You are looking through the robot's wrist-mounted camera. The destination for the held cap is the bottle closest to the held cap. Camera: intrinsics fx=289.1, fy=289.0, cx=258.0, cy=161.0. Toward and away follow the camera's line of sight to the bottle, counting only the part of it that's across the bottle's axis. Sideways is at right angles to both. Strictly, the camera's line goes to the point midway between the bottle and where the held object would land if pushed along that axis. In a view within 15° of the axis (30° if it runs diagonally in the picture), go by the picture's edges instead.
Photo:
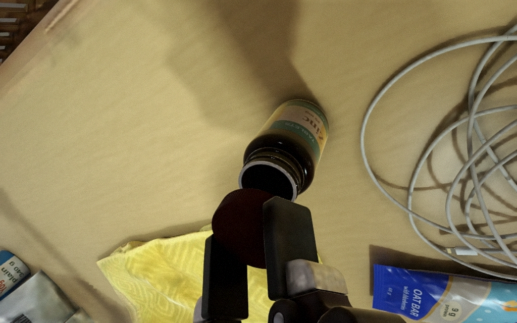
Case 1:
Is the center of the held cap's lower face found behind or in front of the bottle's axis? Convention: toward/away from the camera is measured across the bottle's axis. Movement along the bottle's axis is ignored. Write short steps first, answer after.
Leading end at (258, 222), bottle at (266, 187)
Gap along the axis ≈ 29.8 mm
Pushed straight on, it lands at (276, 186)
Its miss has a component of 5.8 px toward the viewer
Scale that way ≈ 1.34 px/mm
Offset = 5.8 / 1.34 = 4.3 mm
=> in front
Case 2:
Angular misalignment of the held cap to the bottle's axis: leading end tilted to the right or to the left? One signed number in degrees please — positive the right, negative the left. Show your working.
Leading end at (258, 222)
10 mm back along its center line: (251, 237)
If it were straight, that would be at (251, 237)
The difference has a component of 0.1 px to the left
At about 2.22 px/mm, that's 0.1 / 2.22 = 0.0 mm
Its rear end leans asin(0.0 / 10) = 0° that way
=> 0
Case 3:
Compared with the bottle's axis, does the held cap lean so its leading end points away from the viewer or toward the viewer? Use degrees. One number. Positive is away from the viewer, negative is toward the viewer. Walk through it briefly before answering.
If it were straight, the held cap would be seen about 48° from end-on
It's seen about 49° from end-on
Its rear end leans 49 - 48 = 1° away from the viewer, so its leading end points toward the viewer
=> -1
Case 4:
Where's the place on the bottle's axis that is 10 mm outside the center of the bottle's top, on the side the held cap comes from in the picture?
(260, 198)
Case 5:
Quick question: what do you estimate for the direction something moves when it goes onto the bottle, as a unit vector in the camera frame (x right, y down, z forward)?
[0.34, -0.51, 0.79]
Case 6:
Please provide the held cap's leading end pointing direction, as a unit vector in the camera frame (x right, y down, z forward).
[0.35, -0.52, 0.78]
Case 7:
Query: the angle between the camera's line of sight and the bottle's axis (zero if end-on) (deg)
41°
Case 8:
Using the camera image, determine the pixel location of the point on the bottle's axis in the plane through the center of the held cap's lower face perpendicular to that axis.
(246, 223)
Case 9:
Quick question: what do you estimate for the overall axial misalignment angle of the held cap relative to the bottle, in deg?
1°
